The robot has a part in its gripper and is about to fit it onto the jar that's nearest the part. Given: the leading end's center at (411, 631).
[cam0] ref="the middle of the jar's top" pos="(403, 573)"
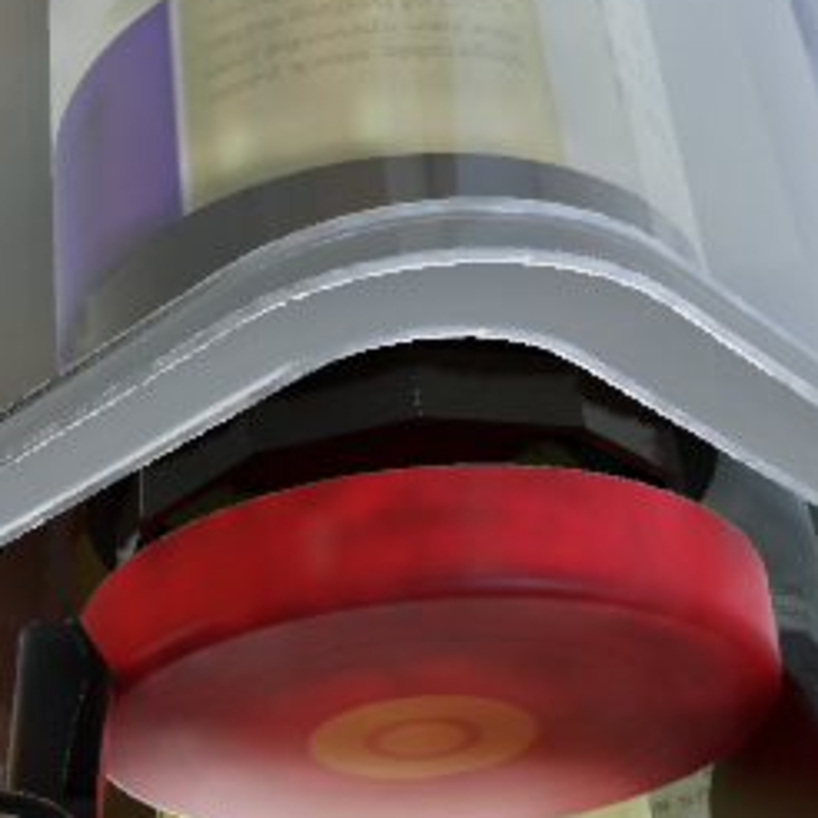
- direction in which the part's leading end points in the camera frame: [-0.01, -0.90, 0.44]
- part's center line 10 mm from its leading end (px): (421, 729)
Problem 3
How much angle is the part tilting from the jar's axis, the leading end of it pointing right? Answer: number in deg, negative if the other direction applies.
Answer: 1
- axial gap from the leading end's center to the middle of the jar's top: 9.3 mm
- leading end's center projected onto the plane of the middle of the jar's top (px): (401, 545)
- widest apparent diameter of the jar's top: 579 px
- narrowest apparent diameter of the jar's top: 258 px
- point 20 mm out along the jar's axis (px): (424, 758)
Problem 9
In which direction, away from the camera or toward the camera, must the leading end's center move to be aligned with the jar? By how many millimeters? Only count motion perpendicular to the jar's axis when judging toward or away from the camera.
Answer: 6.1 mm away
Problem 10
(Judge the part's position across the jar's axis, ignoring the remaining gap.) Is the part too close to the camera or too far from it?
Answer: Too close
